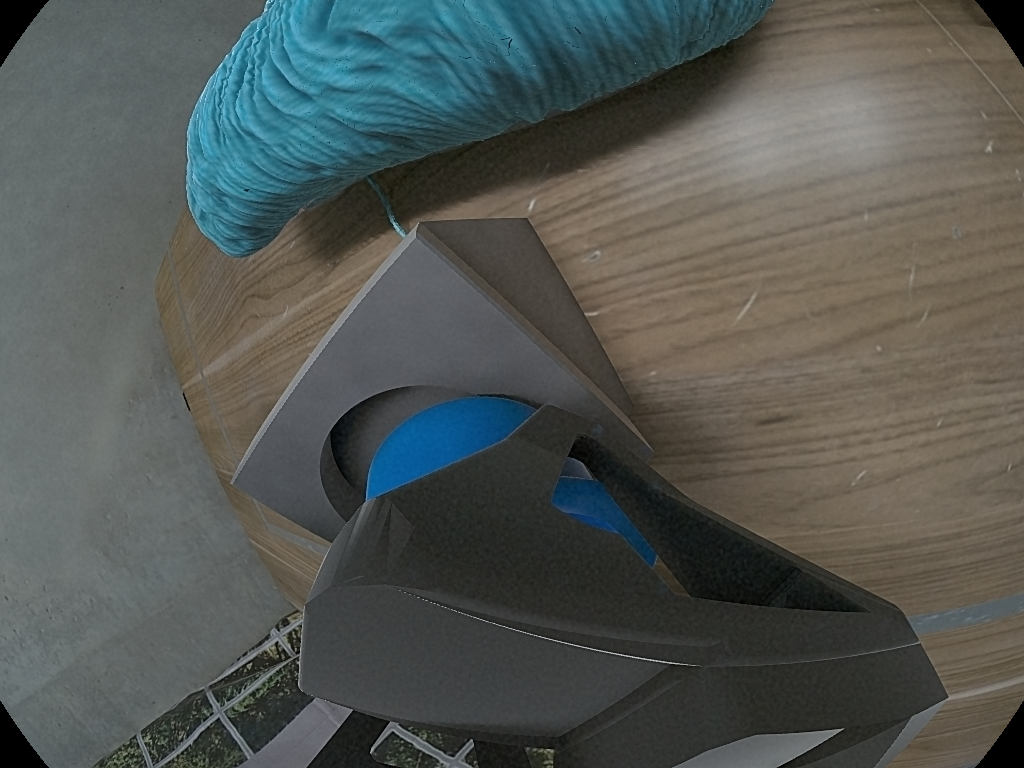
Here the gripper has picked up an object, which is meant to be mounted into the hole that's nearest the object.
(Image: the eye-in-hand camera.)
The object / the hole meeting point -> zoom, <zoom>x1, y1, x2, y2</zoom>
<zoom>310, 250, 780, 720</zoom>
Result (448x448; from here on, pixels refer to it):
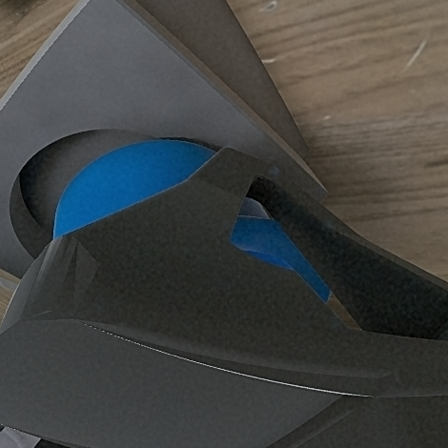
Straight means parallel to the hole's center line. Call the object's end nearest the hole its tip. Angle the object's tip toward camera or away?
away
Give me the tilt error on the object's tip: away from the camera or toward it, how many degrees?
Toward the camera, 2°
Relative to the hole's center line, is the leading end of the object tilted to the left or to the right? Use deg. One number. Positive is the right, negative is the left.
-3
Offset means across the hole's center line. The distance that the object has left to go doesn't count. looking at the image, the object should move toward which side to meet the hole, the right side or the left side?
the left side
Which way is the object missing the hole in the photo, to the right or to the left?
It's missing it to the right.
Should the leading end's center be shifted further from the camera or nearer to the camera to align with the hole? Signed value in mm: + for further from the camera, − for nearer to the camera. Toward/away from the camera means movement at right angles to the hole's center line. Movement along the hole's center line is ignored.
1.5
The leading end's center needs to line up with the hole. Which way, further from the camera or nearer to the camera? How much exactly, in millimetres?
1.5 mm further
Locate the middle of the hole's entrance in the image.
x=111, y=220
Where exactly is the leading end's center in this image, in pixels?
x=153, y=220
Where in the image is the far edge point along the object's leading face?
x=156, y=279
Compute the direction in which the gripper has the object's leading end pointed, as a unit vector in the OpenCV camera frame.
[-0.24, -0.49, 0.84]
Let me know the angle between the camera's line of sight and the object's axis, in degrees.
44
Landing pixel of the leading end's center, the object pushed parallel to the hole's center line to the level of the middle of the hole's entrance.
x=152, y=213
